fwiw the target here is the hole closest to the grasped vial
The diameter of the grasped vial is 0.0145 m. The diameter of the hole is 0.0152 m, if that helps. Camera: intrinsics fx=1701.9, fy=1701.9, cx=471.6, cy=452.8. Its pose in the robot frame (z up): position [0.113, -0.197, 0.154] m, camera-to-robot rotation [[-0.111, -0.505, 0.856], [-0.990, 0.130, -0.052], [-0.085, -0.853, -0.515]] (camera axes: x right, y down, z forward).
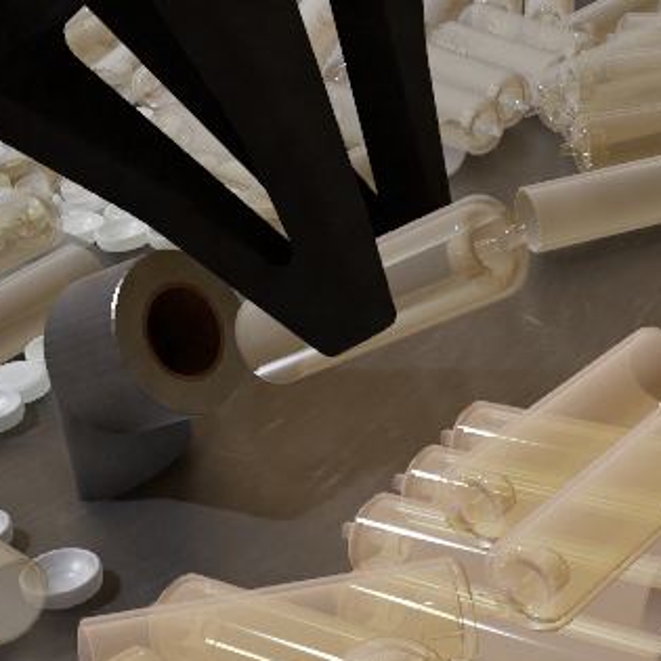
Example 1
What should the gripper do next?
Swing the grasped vial's back end 4° down in the image, pivoting on its leading end. Shift the grasped vial 5.3 mm up in the image and 5.4 mm farther from the camera. Then guide it straight in.
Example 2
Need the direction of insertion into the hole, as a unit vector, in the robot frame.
[0.58, 0.70, -0.41]
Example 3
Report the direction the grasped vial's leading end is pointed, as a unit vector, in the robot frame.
[0.56, 0.68, -0.48]
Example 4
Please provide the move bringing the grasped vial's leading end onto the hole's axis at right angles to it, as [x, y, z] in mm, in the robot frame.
[6.0, -2.8, 3.7]
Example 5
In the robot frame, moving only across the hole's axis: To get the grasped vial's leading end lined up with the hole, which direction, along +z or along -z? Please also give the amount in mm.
+z, 3.7 mm
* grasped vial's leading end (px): (271,339)
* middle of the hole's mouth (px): (184,331)
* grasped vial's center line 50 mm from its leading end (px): (500,241)
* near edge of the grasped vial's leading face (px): (237,350)
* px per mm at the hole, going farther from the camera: 4.7
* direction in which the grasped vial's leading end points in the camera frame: [-0.69, 0.21, 0.69]
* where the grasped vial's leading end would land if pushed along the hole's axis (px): (170,369)
